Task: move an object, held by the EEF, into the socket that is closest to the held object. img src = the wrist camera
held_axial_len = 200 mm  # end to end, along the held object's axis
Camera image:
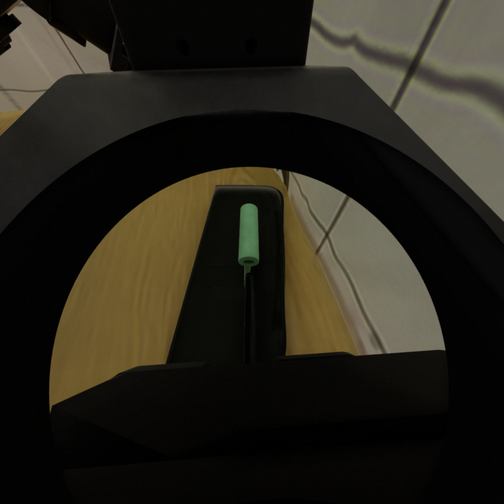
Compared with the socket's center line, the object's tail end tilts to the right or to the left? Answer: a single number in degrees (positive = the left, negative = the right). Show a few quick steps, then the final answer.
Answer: Leading end at (249, 272)
30 mm back along its center line: (249, 325)
If it were straight, that would be at (248, 324)
The difference has a component of 0.4 px to the right
At about 1.84 px/mm, that's 0.4 / 1.84 = 0.2 mm
Its tail end leans asin(0.2 / 30) = 0° that way
So: 0
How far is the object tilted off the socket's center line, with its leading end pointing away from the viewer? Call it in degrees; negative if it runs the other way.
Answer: -15
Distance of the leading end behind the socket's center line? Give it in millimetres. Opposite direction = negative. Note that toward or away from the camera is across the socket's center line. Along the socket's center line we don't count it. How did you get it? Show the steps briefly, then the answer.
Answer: Leading end at (249, 272), socket at (248, 261)
Gap along the axis ≈ 8.5 mm
Pushed straight in, it lands at (249, 260)
Its miss has a component of 1.2 px toward the viewer
Scale that way ≈ 0.77 px/mm
Offset = 1.2 / 0.77 = 1.6 mm
So: -1.6
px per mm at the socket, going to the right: 1.6
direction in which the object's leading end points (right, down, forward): [-0.01, -0.95, 0.30]
